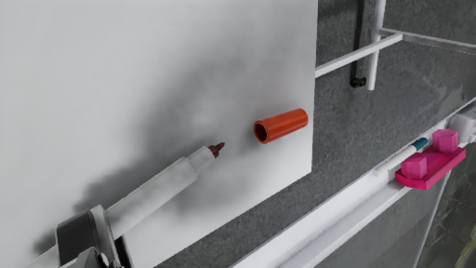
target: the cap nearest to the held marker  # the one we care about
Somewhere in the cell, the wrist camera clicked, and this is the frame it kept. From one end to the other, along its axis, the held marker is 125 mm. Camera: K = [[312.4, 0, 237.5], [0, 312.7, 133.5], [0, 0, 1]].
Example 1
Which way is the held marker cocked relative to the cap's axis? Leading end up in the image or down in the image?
up
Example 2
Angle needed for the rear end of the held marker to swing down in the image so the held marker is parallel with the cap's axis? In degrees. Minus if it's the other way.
-15
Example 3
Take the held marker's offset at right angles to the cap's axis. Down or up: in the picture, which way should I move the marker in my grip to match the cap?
down
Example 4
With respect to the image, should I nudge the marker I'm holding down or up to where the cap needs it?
down
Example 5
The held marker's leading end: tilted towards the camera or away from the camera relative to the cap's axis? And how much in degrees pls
towards, 5°
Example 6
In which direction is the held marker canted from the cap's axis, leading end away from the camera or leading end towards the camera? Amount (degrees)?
towards, 5°
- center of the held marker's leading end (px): (225, 142)
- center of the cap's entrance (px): (260, 132)
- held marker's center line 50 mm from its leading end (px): (154, 193)
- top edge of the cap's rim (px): (257, 123)
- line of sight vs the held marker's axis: 69°
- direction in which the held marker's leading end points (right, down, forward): [0.74, -0.54, 0.40]
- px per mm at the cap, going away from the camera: 0.8
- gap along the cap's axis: 26.6 mm
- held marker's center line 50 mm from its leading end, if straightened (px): (144, 171)
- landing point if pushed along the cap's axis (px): (260, 129)
